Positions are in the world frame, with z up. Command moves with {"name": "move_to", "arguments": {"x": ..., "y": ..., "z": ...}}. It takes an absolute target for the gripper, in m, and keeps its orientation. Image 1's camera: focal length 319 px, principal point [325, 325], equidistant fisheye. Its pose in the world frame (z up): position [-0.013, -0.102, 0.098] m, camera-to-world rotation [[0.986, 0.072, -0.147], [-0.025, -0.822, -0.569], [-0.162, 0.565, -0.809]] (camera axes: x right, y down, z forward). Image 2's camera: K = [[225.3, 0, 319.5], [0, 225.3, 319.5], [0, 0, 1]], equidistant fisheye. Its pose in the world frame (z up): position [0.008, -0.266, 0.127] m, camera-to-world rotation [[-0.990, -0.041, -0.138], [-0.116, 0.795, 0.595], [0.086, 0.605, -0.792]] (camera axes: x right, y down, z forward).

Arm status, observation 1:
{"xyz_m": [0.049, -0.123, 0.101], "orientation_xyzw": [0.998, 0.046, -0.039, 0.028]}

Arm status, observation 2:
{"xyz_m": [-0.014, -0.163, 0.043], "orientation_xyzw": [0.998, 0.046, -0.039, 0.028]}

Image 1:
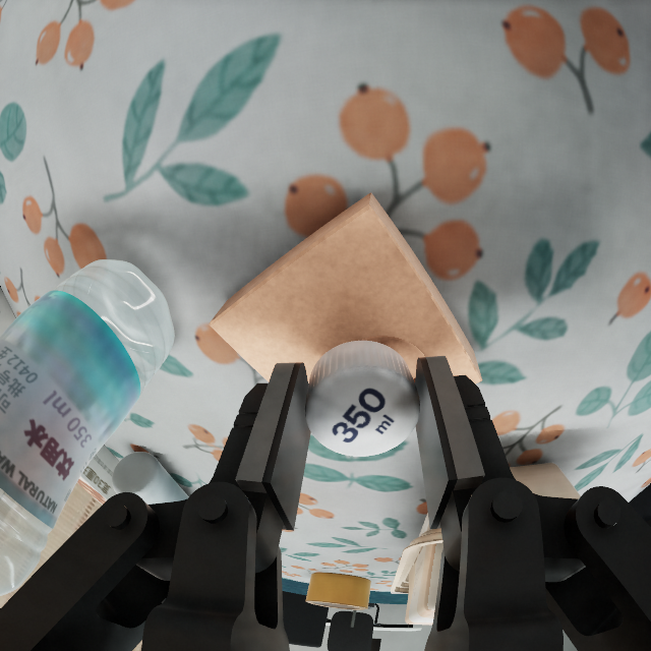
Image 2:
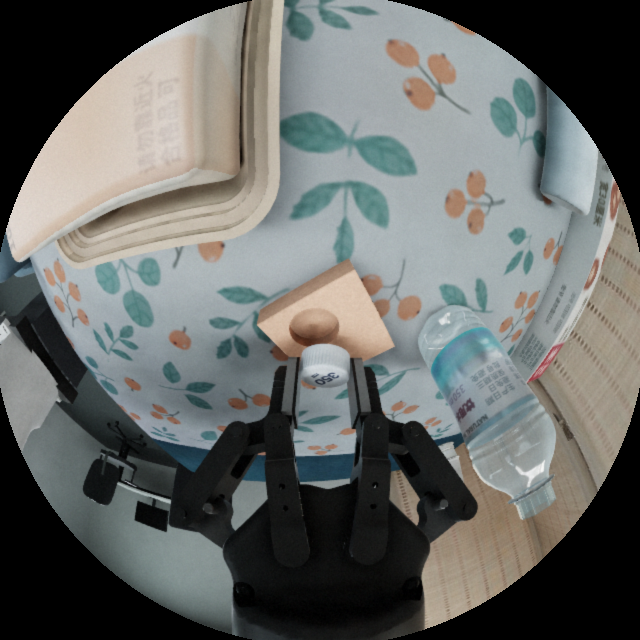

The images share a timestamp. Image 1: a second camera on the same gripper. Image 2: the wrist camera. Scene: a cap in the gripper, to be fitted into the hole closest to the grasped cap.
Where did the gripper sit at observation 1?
[0.049, -0.123, 0.101]
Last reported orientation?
[0.998, 0.046, -0.039, 0.028]
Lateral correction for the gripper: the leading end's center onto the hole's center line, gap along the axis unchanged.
{"name": "move_to", "arguments": {"x": -0.007, "y": -0.172, "z": 0.043}}
